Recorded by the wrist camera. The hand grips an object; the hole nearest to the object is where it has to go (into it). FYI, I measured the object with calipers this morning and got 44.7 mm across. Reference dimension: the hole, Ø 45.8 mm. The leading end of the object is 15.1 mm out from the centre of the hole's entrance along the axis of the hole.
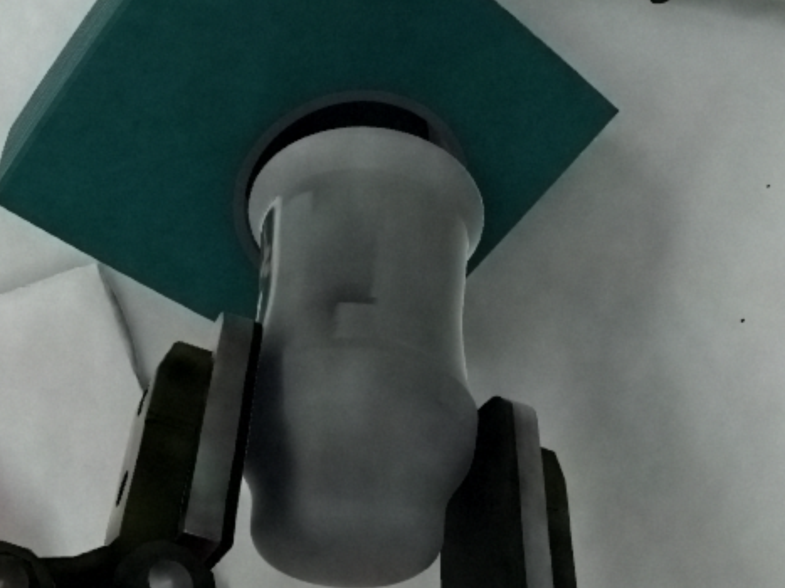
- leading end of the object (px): (366, 213)
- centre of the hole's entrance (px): (353, 201)
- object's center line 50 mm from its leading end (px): (352, 442)
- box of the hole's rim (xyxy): [244, 101, 458, 291]
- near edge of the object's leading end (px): (323, 128)
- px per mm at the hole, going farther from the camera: 4.1
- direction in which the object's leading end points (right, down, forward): [0.03, -0.70, 0.72]
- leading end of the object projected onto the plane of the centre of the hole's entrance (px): (350, 176)
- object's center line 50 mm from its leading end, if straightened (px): (439, 384)
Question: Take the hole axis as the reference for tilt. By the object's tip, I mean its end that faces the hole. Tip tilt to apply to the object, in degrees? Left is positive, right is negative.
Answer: +18.6°
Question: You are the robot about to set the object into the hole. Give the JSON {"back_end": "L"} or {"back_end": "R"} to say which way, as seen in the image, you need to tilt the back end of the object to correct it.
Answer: {"back_end": "R"}
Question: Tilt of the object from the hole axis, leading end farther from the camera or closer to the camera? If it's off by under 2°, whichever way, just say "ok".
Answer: closer
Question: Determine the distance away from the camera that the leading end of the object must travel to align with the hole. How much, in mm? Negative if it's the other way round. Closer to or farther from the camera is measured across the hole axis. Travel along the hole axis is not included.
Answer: 5.9
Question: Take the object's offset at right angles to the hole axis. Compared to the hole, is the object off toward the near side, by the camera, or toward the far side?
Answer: Toward the near side, 5.9 mm.
